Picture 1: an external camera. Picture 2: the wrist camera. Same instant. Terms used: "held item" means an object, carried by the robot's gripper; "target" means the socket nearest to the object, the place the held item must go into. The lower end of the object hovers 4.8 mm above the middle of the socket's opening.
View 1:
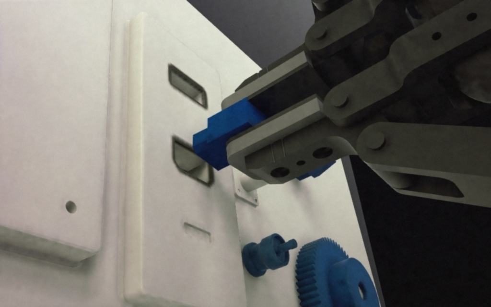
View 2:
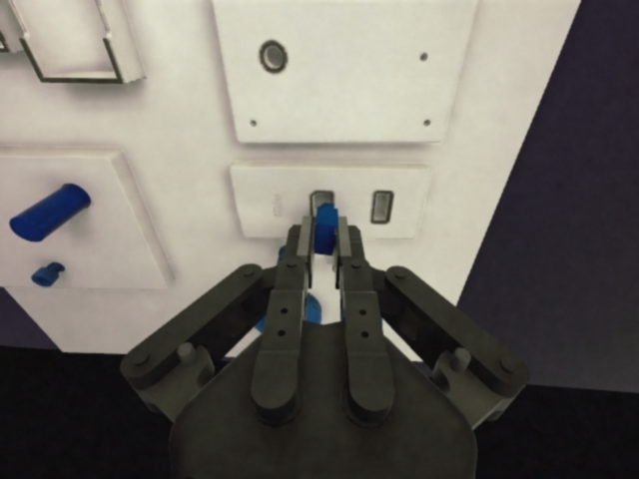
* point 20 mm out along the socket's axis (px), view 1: (236, 140)
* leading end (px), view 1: (207, 154)
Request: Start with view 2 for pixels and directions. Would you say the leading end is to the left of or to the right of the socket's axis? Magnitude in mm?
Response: right, 2.5 mm
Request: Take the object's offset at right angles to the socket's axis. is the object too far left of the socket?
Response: no
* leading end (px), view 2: (325, 214)
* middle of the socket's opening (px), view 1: (193, 162)
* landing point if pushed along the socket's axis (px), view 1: (197, 159)
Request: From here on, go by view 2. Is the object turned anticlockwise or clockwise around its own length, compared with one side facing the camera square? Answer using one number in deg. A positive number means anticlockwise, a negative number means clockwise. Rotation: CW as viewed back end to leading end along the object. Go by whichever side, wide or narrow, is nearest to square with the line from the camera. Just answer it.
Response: -6
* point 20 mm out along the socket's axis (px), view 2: (321, 225)
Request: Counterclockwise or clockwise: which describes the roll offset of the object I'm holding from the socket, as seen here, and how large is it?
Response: Clockwise, 8°.
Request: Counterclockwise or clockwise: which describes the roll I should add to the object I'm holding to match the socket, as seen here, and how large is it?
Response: Counterclockwise, 8°.
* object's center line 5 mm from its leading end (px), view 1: (217, 149)
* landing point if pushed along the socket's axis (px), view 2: (325, 210)
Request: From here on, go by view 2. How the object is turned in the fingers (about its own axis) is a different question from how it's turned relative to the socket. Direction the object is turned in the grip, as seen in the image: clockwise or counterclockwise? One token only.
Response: clockwise
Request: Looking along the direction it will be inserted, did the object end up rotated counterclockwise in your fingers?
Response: No
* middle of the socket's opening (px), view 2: (321, 207)
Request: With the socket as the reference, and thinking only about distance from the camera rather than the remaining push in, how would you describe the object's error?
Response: Further from the camera than the target
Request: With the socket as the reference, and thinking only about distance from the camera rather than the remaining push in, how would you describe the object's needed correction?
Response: Closer to the camera
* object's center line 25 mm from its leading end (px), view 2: (324, 239)
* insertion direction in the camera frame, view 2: [0.03, -0.60, 0.80]
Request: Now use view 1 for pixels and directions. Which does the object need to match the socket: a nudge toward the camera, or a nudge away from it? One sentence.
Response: It needs a nudge toward the camera.
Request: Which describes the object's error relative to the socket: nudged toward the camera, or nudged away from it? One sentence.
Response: It's nudged away from the camera.
